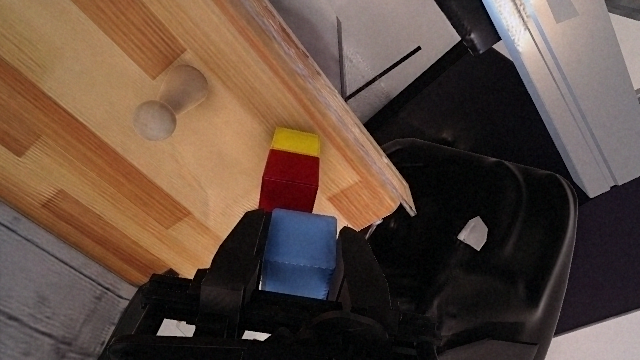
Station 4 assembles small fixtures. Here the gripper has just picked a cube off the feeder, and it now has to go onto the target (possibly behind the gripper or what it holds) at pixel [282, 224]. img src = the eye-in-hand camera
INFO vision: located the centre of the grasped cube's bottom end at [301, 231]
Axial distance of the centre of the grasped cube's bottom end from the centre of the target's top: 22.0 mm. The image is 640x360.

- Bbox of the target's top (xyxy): [251, 175, 319, 265]
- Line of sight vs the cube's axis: 50°
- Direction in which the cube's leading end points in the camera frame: [0.05, -0.67, 0.74]
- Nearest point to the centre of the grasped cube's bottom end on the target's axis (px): [278, 253]
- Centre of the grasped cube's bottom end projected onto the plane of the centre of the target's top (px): [304, 203]
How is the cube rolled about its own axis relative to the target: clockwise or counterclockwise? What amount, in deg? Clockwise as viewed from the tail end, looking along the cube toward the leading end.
2° counterclockwise
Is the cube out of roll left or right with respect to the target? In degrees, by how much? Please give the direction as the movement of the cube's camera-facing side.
2° left
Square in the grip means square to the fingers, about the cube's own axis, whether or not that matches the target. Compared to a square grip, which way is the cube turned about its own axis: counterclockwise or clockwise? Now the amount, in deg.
2° counterclockwise
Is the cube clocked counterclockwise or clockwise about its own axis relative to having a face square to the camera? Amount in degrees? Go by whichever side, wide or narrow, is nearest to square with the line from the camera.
2° clockwise
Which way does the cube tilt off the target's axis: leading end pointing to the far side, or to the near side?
Near side
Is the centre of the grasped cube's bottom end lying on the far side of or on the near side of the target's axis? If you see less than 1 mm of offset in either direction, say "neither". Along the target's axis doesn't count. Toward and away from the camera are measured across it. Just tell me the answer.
Near side
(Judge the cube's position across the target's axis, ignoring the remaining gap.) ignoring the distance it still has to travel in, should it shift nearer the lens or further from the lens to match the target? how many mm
further from the lens, 16 mm
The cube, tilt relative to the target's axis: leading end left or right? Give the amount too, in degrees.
1° right
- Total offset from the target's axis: 19 mm
